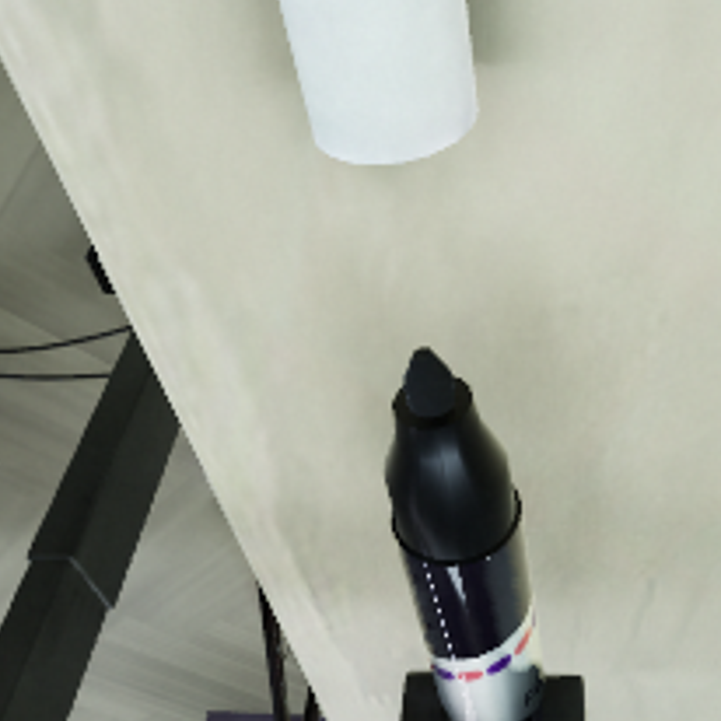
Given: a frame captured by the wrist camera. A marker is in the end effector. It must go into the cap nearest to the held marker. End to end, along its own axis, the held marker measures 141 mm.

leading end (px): (421, 350)
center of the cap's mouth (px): (395, 119)
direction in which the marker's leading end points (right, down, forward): [-0.15, -0.77, -0.62]
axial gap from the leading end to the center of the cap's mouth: 18.4 mm
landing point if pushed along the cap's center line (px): (388, 183)
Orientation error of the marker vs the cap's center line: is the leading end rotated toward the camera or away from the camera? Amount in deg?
away, 5°
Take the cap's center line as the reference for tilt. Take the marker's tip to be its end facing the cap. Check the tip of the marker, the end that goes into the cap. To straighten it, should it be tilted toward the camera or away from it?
Toward the camera
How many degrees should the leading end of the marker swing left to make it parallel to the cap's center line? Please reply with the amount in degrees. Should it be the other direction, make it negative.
0
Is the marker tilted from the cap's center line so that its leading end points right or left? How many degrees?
0°
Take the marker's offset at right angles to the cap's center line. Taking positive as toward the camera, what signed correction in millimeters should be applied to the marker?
-10.0 mm
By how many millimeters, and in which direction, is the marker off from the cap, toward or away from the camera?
10.0 mm toward the camera
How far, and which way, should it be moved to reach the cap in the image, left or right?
1.6 mm right
